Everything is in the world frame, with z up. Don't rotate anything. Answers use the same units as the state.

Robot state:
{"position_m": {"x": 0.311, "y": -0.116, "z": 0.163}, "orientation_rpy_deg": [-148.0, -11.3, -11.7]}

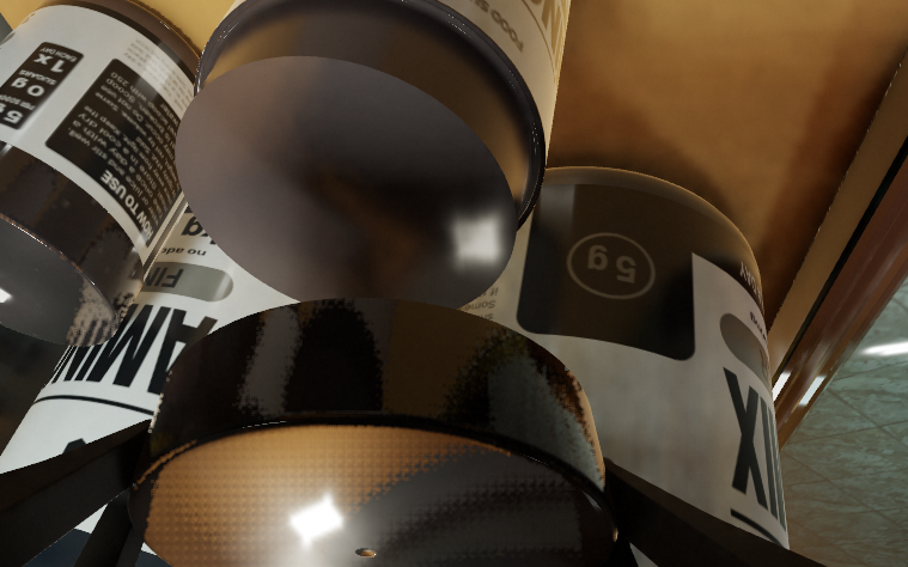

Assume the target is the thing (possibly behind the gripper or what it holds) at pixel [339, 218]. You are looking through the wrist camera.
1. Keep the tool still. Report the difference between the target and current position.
{"x": 0.000, "y": 0.000, "z": 0.000}

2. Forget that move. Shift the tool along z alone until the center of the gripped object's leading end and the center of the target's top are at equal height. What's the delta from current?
{"x": 0.000, "y": 0.000, "z": -0.047}

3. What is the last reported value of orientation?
[-148.0, -11.3, -11.7]
